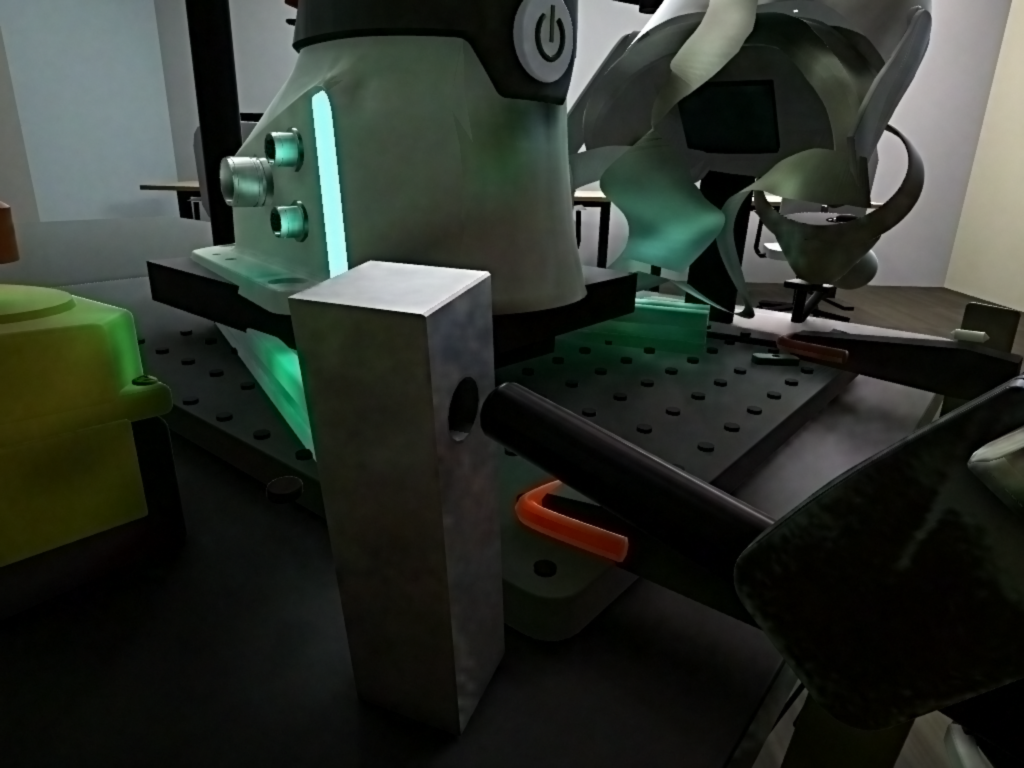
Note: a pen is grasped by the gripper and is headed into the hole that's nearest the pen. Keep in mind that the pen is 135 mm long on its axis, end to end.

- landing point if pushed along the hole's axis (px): (470, 402)
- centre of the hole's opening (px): (464, 408)
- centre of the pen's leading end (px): (496, 406)

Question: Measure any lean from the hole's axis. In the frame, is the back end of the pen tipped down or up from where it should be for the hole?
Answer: down

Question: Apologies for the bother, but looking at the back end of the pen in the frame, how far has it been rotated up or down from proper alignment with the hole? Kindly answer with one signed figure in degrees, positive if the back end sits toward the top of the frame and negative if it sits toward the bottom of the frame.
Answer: -16°

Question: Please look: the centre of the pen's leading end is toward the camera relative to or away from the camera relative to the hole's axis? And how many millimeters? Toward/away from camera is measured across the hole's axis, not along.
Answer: 2 mm away

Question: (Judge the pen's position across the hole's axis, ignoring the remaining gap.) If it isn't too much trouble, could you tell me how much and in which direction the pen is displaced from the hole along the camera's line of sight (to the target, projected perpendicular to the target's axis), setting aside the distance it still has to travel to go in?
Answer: 2 mm away from the camera

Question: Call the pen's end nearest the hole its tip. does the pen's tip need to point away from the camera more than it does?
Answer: no

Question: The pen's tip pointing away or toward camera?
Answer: away
